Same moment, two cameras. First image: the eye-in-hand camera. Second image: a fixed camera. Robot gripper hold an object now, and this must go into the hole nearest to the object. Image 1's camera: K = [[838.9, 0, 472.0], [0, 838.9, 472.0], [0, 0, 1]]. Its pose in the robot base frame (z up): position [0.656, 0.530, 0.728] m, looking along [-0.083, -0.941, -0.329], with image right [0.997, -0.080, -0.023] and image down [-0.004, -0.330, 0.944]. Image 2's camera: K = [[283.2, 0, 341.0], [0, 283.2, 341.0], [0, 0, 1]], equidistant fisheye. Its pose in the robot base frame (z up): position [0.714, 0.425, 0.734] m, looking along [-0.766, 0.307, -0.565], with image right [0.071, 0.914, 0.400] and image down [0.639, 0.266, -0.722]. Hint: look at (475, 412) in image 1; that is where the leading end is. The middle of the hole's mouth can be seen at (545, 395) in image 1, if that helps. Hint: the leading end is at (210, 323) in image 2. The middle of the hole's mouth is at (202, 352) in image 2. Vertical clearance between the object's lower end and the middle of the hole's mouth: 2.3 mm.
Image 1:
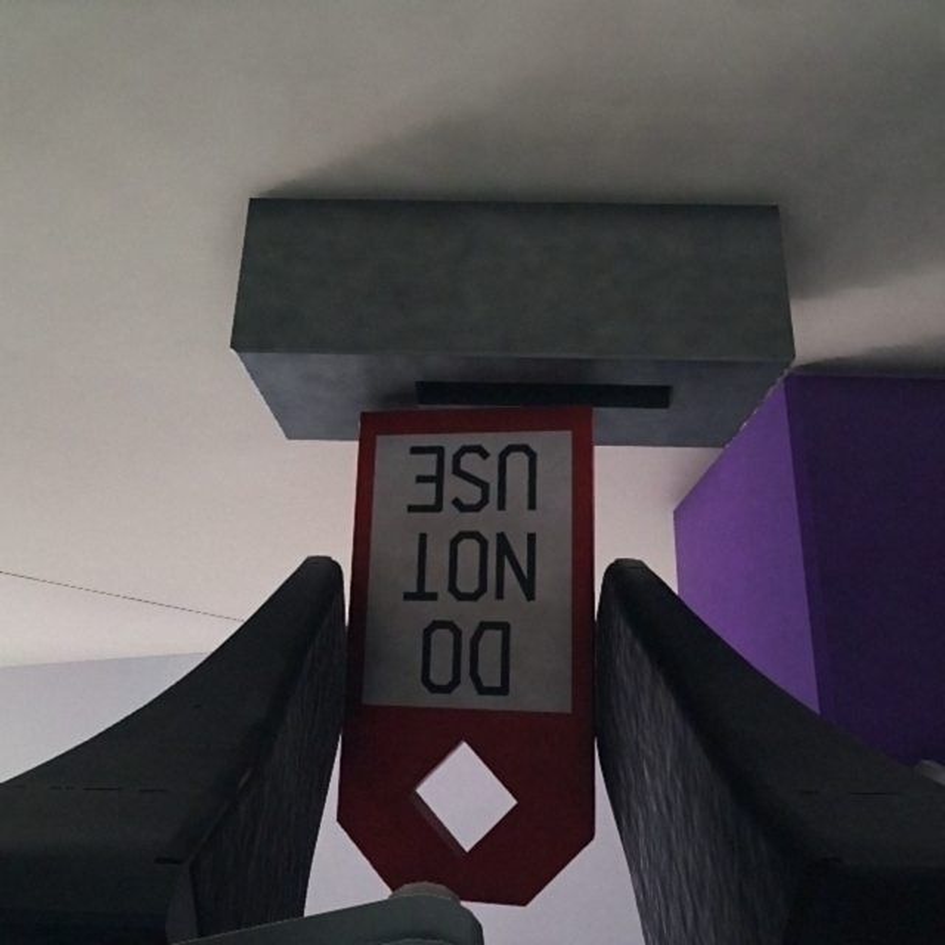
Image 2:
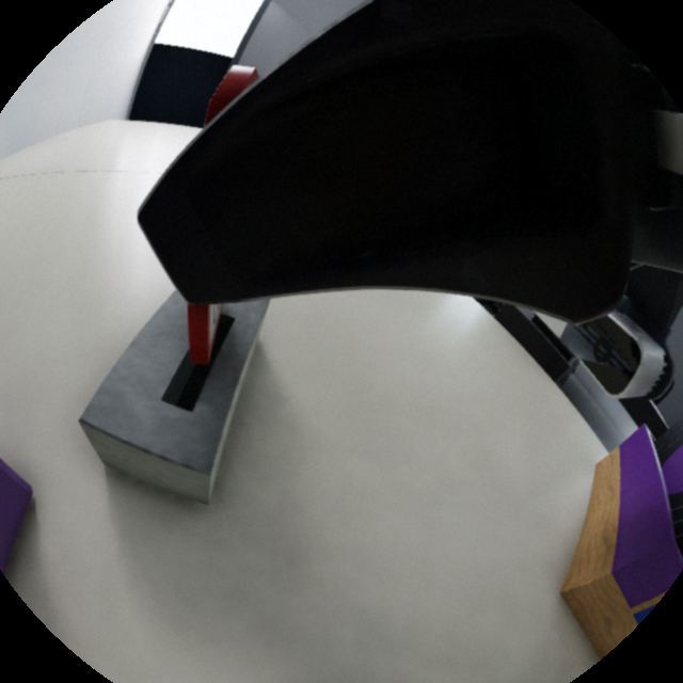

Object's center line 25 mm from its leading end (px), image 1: (471, 574)
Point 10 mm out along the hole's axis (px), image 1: (545, 456)
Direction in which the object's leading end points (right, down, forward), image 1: [0.03, -0.98, 0.22]
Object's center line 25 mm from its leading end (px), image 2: (214, 246)
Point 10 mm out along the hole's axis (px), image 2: (206, 325)
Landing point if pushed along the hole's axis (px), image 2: (209, 328)
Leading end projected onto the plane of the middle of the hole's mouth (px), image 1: (476, 398)

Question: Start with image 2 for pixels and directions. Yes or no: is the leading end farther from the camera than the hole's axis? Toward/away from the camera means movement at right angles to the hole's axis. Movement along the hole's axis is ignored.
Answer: Yes

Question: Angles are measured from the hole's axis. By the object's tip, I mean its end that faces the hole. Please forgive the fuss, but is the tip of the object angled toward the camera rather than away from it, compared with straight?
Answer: Yes

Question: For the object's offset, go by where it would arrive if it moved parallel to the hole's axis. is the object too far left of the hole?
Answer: no

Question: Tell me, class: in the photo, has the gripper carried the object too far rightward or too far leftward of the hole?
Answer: It has carried it too far rightward.

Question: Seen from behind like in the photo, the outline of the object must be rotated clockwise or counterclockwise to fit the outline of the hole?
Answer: clockwise

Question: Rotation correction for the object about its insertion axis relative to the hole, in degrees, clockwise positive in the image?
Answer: +10.6

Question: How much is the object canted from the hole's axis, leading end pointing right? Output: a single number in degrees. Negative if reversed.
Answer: 6.3

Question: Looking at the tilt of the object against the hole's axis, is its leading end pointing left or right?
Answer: Right
